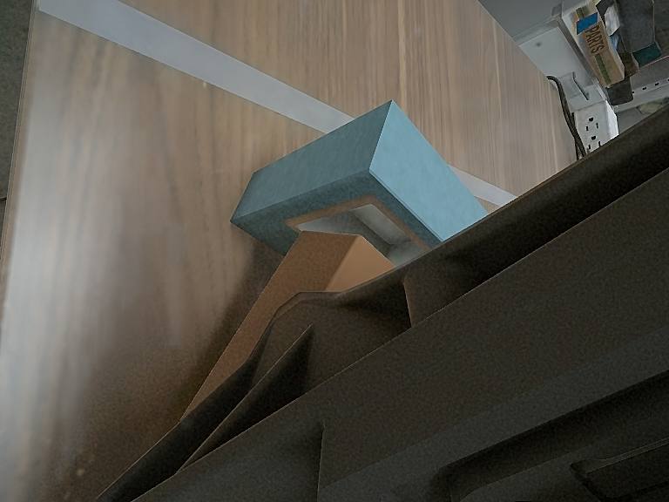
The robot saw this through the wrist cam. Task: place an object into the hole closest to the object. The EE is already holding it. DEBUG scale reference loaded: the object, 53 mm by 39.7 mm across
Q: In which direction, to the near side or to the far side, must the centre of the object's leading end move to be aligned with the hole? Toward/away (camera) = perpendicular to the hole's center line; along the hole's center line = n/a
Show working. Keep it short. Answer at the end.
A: Leading end at (372, 269), hole at (375, 253)
Gap along the axis ≈ 10.0 mm
Pushed straight in, it lands at (378, 247)
Its miss has a component of 6.1 px to the near side
Scale that way ≈ 1.06 px/mm
Offset = 6.1 / 1.06 = 5.8 mm
Answer: Far side
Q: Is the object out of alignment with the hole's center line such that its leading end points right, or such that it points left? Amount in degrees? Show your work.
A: Leading end at (372, 269)
10 mm back along its center line: (360, 290)
If it were straight, that would be at (366, 291)
The difference has a component of 5.8 px left
At about 2.56 px/mm, that's 5.8 / 2.56 = 2.3 mm
Its rear end leans asin(2.3 / 10) = 13° that way, so its leading end points right
Answer: Right, 13°
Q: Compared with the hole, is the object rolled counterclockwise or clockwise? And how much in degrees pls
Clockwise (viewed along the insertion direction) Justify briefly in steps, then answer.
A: Across its leading end, its midline runs from (327, 230) to (410, 301)
Matched to the hole, that would run from (329, 230) to (409, 301)
So it's rolled about 2° counterclockwise
Answer: Counterclockwise, 2°
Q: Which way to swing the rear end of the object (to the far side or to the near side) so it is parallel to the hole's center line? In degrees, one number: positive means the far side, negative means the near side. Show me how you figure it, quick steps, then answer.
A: If it were straight, the object would be seen about 67° from end-on
It's seen about 75° from end-on
Its rear end leans 75 - 67 = 8° to the far side, so its leading end points to the near side
Answer: -8
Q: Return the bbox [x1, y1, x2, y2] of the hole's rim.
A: [294, 203, 457, 286]
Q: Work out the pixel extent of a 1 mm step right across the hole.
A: 2.4
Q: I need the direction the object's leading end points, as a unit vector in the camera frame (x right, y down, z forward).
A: [0.50, -0.83, 0.24]
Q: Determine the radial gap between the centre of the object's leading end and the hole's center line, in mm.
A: 5.8 mm
